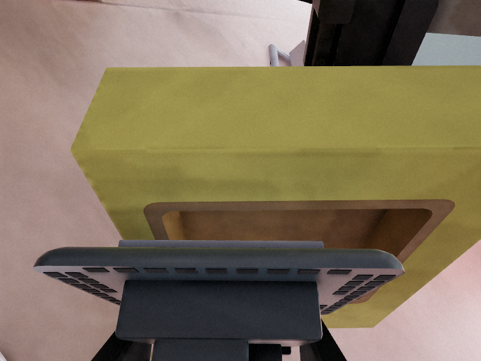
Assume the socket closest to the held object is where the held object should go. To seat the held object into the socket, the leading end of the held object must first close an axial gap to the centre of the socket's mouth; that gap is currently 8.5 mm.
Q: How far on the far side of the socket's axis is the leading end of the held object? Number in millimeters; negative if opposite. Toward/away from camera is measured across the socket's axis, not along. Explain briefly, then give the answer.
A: Leading end at (227,270), socket at (284,267)
Gap along the axis ≈ 8.5 mm
Pushed straight in, it lands at (227,247)
Its miss has a component of 22.2 px nearer to the camera
Scale that way ≈ 1.16 px/mm
Offset = 22.2 / 1.16 = 19.1 mm
Answer: -19.1
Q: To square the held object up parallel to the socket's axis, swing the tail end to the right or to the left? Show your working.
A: Leading end at (227,270)
20 mm back along its center line: (225,337)
If it were straight, that would be at (226,335)
The difference has a component of 2.4 px to the left
At about 3.32 px/mm, that's 2.4 / 3.32 = 0.7 mm
Its tail end leans asin(0.7 / 20) = 2° that way, so its leading end points to the right
Answer: Right
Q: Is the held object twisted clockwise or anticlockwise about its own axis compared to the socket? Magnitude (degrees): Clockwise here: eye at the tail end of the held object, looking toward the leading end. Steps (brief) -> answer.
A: Across its leading end, its midline runs from (152,269) to (303,271)
Matched to the socket, that would run from (151,269) to (303,271)
So it's rolled about 1° anticlockwise
Answer: Anticlockwise, 1°
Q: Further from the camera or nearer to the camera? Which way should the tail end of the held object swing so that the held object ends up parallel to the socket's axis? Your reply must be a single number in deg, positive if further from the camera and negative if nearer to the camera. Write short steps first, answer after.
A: If it were straight, the held object would be seen about 67° from end-on
It's seen about 77° from end-on
Its tail end leans 77 - 67 = 10° further from the camera, so its leading end points nearer to the camera
Answer: -10
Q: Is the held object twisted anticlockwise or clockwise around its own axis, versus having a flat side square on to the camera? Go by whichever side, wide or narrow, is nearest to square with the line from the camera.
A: Anticlockwise
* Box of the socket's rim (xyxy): [158, 208, 438, 302]
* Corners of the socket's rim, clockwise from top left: (158,211), (438,208), (358,300), (192,302)
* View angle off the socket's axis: 67°
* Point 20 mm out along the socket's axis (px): (290,320)
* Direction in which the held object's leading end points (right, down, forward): [0.01, -0.87, 0.49]
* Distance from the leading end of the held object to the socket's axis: 28.2 mm
